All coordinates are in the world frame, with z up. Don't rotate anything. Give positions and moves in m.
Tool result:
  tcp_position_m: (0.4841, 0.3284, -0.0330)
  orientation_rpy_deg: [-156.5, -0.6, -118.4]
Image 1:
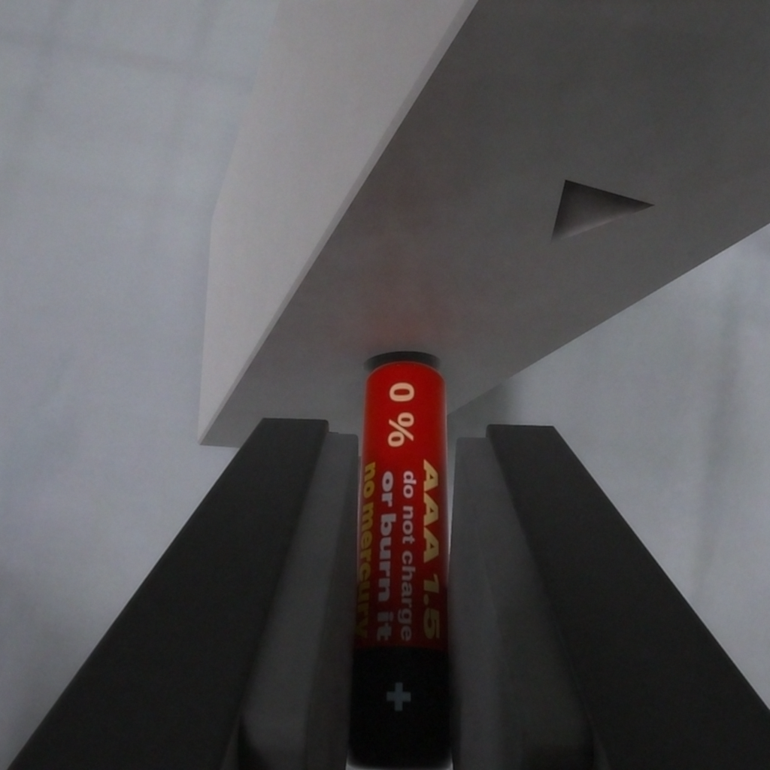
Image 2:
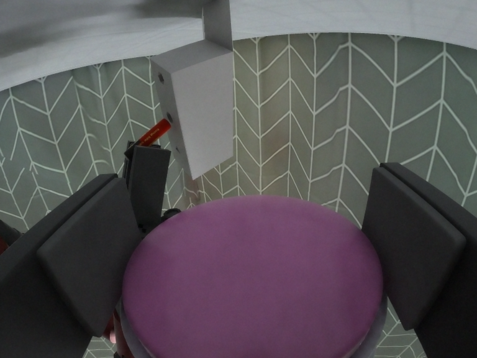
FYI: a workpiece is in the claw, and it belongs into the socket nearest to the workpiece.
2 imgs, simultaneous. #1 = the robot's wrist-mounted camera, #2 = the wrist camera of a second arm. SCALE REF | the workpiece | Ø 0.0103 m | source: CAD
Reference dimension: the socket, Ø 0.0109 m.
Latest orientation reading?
[-156.5, -0.6, -118.4]

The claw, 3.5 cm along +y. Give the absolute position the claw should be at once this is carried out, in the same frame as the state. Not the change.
(0.4841, 0.3634, -0.0330)
